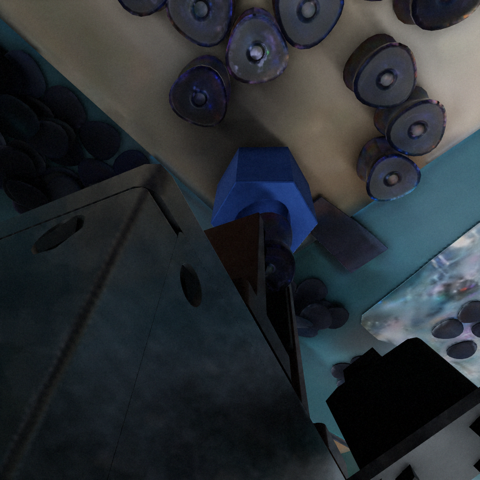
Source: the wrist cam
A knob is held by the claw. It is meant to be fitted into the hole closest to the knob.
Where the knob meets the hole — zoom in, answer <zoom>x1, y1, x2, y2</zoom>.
<zoom>210, 140, 340, 270</zoom>
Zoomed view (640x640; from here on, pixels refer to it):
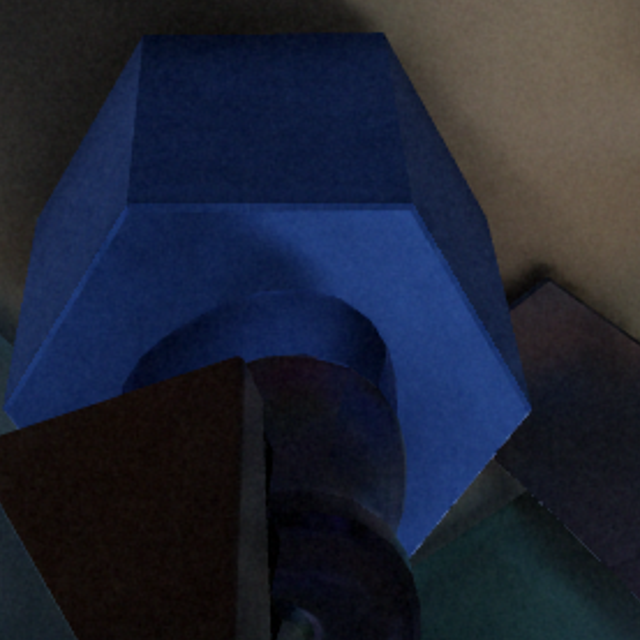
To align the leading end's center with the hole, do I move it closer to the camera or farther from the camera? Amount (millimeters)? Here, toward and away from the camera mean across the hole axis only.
2.0 mm farther
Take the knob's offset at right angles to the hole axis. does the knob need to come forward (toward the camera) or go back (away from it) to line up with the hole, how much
back, 2.0 mm
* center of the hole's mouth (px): (265, 412)
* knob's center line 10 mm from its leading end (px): (271, 550)
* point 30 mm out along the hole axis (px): (271, 638)
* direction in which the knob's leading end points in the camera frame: [0.04, -0.60, 0.80]
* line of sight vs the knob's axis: 36°
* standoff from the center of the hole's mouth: 11.8 mm
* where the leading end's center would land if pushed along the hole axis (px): (267, 394)
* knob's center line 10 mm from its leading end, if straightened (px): (271, 549)
